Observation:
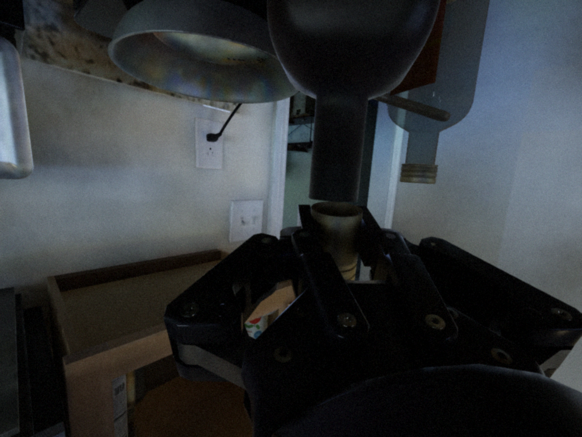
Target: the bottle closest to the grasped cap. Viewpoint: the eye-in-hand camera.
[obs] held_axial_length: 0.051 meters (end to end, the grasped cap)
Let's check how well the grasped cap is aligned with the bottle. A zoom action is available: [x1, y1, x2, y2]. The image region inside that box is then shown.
[290, 180, 400, 290]
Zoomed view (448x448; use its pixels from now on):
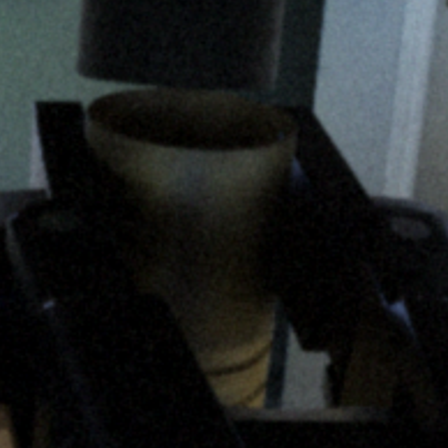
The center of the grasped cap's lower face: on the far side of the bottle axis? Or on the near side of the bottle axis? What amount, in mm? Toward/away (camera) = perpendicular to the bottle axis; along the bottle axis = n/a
Unclear from this view: somewhere between 11.0 mm to the near side and 8.0 mm to the far side. A closer look or another angle would help.
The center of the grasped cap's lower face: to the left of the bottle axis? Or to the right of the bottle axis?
Right
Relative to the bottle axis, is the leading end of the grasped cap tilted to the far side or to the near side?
Near side
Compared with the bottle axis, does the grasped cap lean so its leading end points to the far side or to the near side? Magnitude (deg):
Near side, 10.7°
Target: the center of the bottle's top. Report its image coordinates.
[174, 80]
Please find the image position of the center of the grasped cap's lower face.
[190, 115]
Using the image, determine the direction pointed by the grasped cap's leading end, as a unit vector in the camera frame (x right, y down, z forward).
[0.04, -0.94, -0.33]
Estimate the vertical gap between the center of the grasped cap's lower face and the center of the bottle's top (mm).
4.7 mm
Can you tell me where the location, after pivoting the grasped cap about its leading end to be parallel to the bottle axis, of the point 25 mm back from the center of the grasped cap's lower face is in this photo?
[174, 283]
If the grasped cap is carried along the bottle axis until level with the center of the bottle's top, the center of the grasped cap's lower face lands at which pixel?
[193, 83]
